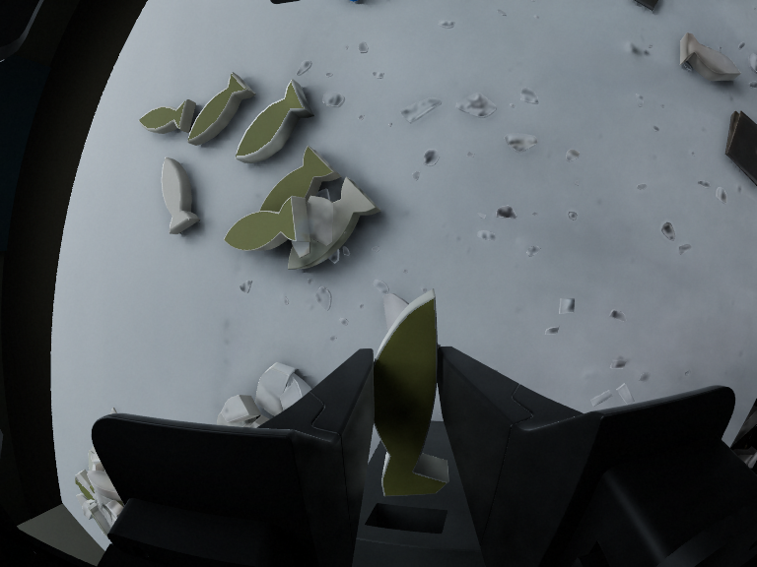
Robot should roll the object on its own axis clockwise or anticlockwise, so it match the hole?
clockwise

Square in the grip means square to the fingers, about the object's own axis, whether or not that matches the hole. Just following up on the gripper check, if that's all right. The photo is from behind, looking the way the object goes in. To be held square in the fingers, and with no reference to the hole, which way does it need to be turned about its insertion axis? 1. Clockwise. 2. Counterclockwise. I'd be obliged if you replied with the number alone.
2

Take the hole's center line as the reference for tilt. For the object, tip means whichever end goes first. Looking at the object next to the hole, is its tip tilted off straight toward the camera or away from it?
Its tip is tilted off away from the camera.

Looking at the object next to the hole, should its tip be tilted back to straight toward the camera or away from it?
Its tip should be tilted back toward the camera.

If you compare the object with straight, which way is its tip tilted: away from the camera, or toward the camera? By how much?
Away from the camera, 2 degrees
